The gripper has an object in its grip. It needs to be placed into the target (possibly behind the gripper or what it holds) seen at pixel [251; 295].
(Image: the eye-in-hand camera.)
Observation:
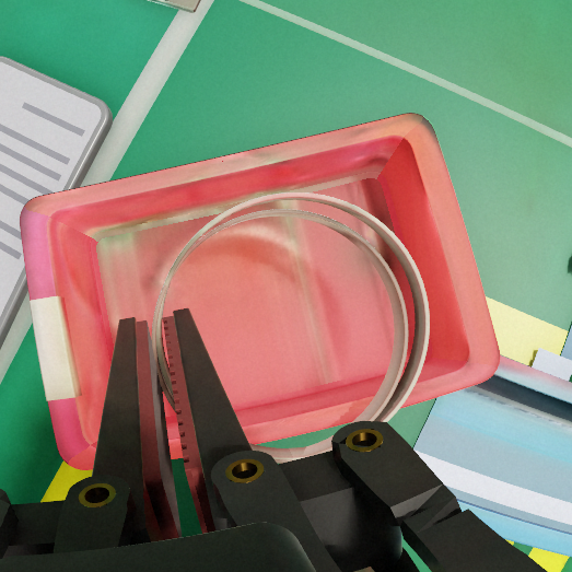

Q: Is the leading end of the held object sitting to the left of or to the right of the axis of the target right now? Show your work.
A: Bottom at [282, 332], target at [251, 295]
Gap along the axis ≈ 15.7 mm
Pushed straight in, it lands at [282, 332]
Its miss has a component of 30.9 px right
Scale that way ≈ 3.11 px/mm
Offset = 30.9 / 3.11 = 9.9 mm
Final answer: Right
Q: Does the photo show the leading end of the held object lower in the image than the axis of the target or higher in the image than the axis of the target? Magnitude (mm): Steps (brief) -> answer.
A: Bottom at [282, 332], target at [251, 295]
Gap along the axis ≈ 15.7 mm
Pushed straight in, it lands at [282, 332]
Its miss has a component of 37.3 px toward the bottom of the picture
Scale that way ≈ 3.05 px/mm
Offset = 37.3 / 3.05 = 12.2 mm
Final answer: Lower, 12.2 mm
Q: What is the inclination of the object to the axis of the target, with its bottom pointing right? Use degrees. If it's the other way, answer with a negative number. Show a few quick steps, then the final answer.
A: Bottom at [282, 332]
10 mm back along its center line: [288, 336]
If it were straight, that would be at [282, 332]
The difference has a component of 5.8 px right
At about 3.59 px/mm, that's 5.8 / 3.59 = 1.6 mm
Its upper end leans asin(1.6 / 10) = 9° that way, so its bottom points left
Final answer: -9
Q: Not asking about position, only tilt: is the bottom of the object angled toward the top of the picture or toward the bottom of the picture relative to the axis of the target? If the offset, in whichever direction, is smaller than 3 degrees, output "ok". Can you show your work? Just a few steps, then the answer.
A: Bottom at [282, 332]
10 mm back along its center line: [288, 336]
If it were straight, that would be at [282, 332]
The difference has a component of 3.9 px toward the bottom of the picture
At about 3.5 px/mm, that's 3.9 / 3.5 = 1.1 mm
Its upper end leans asin(1.1 / 10) = 6° that way, so its bottom points toward the top of the picture
Final answer: Up
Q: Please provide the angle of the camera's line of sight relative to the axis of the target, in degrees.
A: 4 degrees
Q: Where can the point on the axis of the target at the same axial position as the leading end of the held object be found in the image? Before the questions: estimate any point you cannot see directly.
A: [248, 292]
